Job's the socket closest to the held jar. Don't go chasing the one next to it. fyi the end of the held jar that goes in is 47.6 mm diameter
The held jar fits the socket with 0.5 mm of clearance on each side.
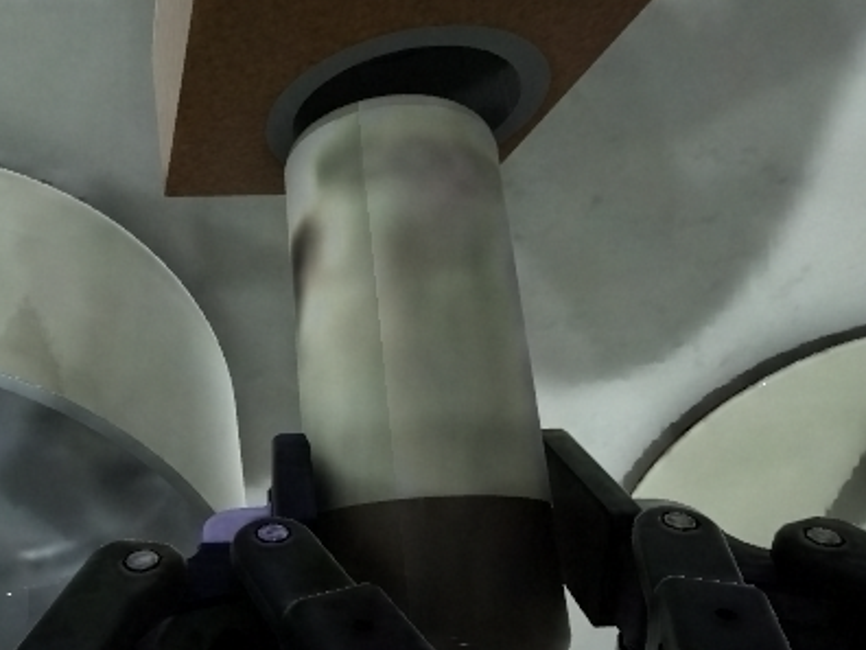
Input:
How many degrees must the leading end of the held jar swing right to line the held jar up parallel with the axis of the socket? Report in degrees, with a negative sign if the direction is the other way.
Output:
-3.7
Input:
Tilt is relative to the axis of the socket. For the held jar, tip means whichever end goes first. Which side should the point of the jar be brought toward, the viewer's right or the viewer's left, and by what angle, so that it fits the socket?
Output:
The viewer's left, 3.7°
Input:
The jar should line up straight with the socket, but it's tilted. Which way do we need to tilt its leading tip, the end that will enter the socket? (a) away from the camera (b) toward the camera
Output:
b
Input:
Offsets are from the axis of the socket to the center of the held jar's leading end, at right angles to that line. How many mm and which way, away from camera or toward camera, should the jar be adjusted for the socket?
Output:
9.3 mm toward the camera.
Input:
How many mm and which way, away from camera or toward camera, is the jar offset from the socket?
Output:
9.3 mm away from the camera.
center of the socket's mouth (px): (404, 116)
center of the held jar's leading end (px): (387, 154)
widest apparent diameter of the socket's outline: 234 px
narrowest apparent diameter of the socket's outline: 116 px
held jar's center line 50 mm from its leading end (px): (405, 367)
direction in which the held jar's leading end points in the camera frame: [-0.03, -0.95, 0.30]
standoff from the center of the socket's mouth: 3.0 mm
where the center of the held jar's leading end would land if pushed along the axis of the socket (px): (385, 142)
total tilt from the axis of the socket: 6.4 deg
